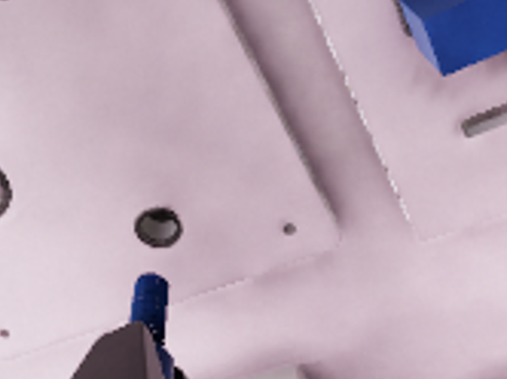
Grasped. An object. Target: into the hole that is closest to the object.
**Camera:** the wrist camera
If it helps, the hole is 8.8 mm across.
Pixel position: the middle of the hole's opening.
[158, 227]
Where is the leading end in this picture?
[152, 283]
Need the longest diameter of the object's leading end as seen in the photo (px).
35 px
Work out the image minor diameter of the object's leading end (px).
24 px
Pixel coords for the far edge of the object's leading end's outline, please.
[150, 295]
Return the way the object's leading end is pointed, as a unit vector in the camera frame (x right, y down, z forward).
[0.12, -0.58, 0.81]
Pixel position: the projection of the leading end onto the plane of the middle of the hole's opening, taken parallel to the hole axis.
[158, 239]
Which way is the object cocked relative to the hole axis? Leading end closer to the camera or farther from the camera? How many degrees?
closer, 7 degrees
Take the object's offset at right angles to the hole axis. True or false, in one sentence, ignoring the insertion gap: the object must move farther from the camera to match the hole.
False, it must not move farther from the camera.
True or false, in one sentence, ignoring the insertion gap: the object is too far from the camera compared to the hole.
True, it is too far from the camera.
